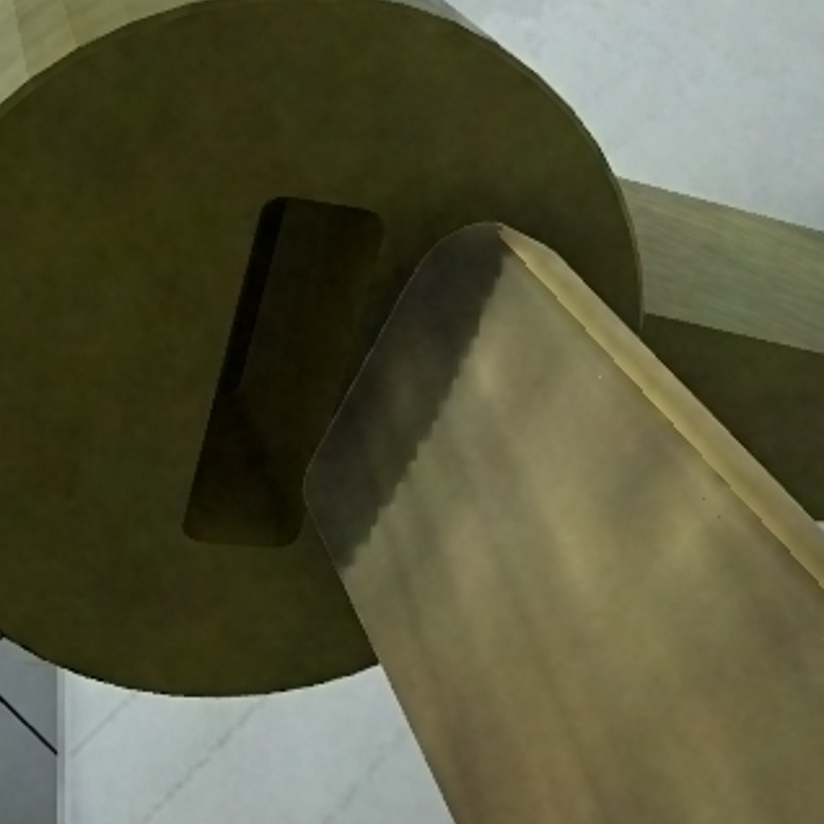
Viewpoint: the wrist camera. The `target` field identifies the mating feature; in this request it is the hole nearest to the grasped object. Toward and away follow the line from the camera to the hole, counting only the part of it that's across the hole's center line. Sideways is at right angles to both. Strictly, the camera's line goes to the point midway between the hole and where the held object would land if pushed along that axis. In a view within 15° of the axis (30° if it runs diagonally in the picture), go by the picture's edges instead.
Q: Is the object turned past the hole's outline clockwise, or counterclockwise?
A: clockwise
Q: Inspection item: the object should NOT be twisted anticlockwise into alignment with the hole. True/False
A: False
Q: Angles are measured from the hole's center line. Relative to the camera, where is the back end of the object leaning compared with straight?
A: Toward the camera
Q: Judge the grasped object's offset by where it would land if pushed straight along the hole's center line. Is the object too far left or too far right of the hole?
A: right
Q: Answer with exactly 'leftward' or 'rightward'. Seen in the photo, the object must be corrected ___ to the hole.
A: leftward
